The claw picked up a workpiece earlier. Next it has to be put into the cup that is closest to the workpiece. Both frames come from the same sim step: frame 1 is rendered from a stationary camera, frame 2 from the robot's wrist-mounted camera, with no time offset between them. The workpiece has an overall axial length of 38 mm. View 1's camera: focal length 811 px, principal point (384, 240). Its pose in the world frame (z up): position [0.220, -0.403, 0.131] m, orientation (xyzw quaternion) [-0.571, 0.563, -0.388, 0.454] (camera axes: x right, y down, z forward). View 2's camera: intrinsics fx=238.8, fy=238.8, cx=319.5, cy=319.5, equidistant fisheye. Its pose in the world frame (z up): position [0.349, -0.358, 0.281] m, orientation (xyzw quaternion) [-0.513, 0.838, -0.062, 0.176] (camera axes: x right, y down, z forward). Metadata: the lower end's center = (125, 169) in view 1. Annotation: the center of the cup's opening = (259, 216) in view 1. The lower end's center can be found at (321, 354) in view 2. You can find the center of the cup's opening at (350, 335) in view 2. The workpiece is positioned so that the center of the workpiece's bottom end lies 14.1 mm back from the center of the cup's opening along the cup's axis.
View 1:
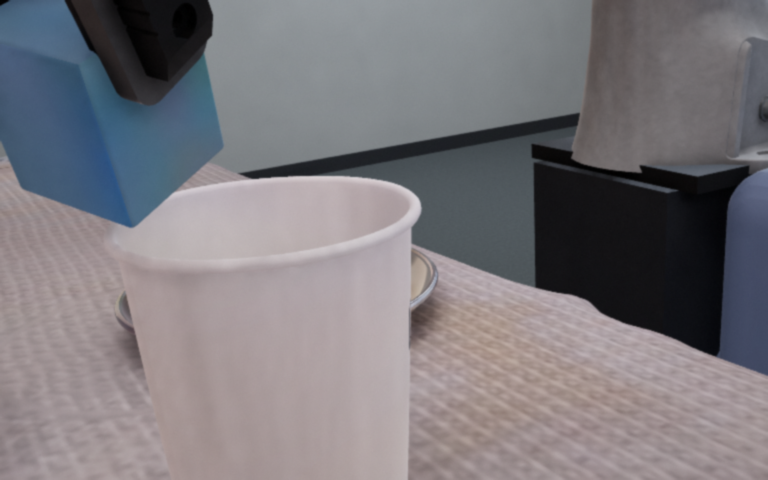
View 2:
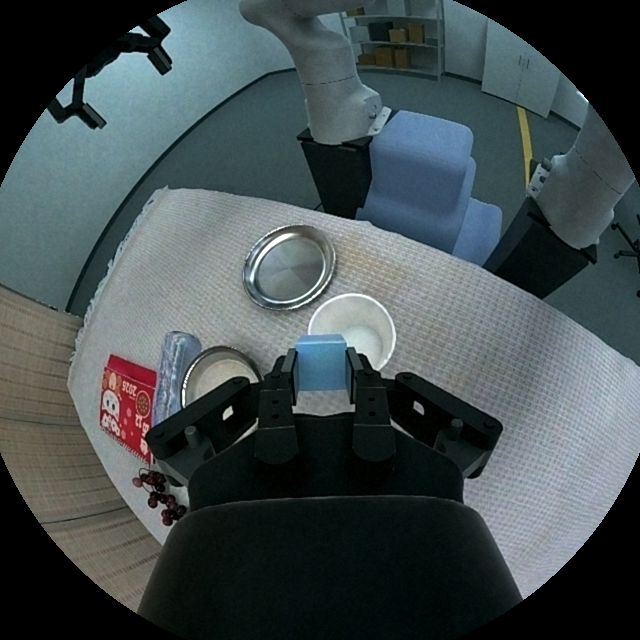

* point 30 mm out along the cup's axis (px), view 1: (244, 86)
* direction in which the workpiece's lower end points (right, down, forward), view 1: [0.05, 0.75, 0.67]
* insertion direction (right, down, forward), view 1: [0.07, 0.96, 0.29]
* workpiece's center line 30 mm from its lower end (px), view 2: (321, 364)
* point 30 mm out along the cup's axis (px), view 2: (345, 326)
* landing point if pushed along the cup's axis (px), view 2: (325, 356)
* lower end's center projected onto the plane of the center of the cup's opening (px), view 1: (135, 229)

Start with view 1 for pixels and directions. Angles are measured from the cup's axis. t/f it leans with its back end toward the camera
true

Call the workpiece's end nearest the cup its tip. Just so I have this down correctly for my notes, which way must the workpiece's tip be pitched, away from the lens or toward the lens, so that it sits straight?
Toward

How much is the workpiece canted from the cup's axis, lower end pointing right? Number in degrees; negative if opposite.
5

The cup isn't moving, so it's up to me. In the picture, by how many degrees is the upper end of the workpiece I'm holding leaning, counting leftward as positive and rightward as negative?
5°
